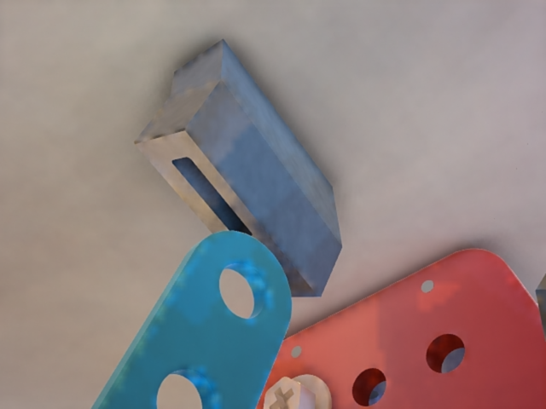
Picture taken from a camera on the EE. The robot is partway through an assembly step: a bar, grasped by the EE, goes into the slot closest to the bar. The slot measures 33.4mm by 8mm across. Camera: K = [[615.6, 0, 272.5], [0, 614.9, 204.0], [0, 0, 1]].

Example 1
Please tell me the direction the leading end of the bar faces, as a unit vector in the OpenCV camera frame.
[0.33, -0.64, 0.69]
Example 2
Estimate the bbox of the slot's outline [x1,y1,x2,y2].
[170, 156, 253, 237]
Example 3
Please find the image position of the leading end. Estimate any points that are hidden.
(259, 249)
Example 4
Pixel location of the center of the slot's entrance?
(213, 199)
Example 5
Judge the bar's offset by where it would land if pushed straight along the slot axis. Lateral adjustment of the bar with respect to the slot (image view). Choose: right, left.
Left
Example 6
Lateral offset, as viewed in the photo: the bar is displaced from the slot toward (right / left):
Right
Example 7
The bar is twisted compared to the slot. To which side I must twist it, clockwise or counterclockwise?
Clockwise
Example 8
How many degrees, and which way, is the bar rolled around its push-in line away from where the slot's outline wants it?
16° counterclockwise.
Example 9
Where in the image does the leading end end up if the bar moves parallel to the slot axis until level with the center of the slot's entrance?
(269, 229)
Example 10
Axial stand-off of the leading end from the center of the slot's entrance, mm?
7 mm
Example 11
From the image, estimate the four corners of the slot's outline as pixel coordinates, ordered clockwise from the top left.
(170, 160), (188, 156), (253, 235), (235, 237)
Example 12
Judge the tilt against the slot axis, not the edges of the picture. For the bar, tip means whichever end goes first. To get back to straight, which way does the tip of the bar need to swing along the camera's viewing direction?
Toward the camera
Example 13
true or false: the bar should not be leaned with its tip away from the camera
true
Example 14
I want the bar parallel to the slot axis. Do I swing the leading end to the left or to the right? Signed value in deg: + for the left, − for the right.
0
